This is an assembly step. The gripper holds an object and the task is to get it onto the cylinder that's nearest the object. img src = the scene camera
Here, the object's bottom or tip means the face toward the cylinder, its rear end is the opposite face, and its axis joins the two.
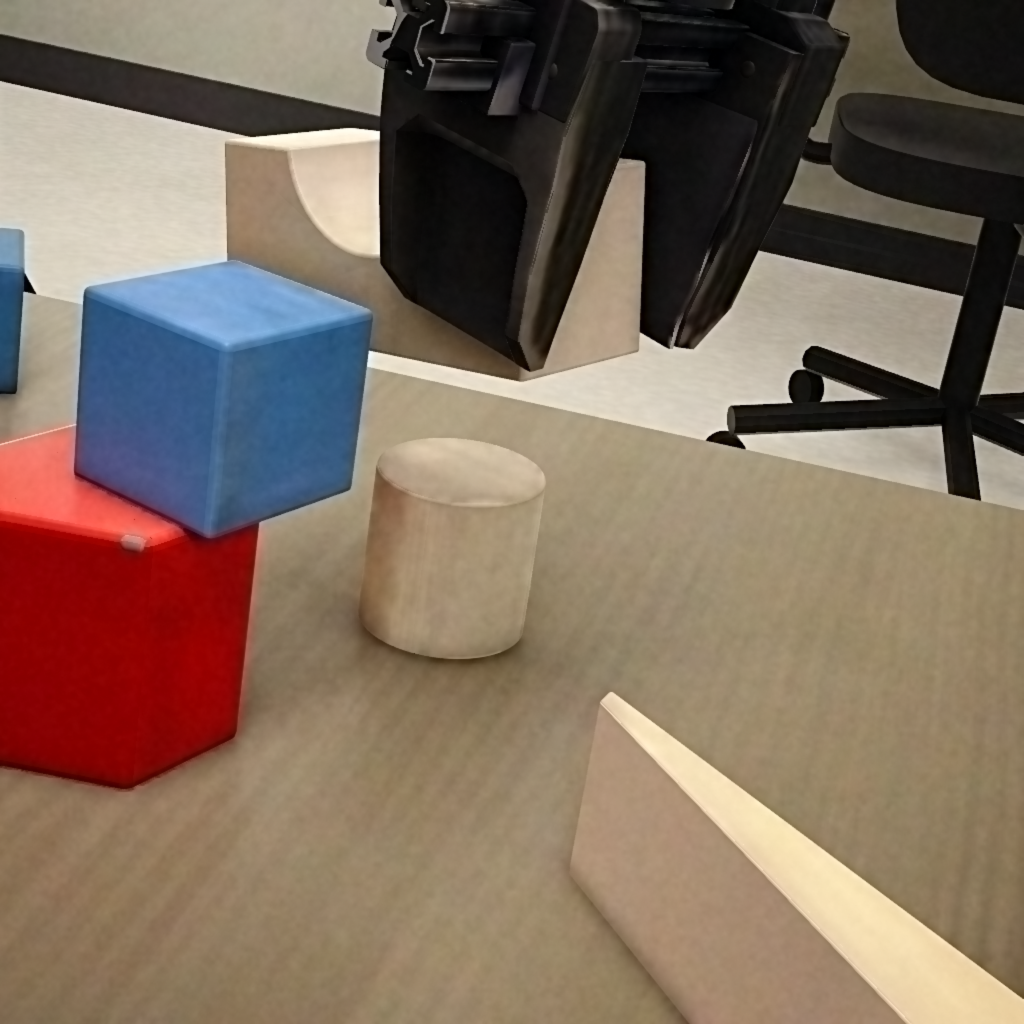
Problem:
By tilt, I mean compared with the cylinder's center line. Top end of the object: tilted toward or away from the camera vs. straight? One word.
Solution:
away

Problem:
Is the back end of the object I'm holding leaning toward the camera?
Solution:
No.

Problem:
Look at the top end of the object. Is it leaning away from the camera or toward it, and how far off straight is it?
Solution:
Away from the camera, 6.1 degrees

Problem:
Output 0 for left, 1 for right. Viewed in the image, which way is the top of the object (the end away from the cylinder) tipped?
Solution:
0

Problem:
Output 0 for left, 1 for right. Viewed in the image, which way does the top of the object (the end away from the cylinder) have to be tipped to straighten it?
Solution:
1

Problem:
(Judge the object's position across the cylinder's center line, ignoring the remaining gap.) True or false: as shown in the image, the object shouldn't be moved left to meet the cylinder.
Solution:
True

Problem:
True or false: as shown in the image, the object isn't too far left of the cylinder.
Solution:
False

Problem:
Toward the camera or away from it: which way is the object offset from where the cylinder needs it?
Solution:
Toward
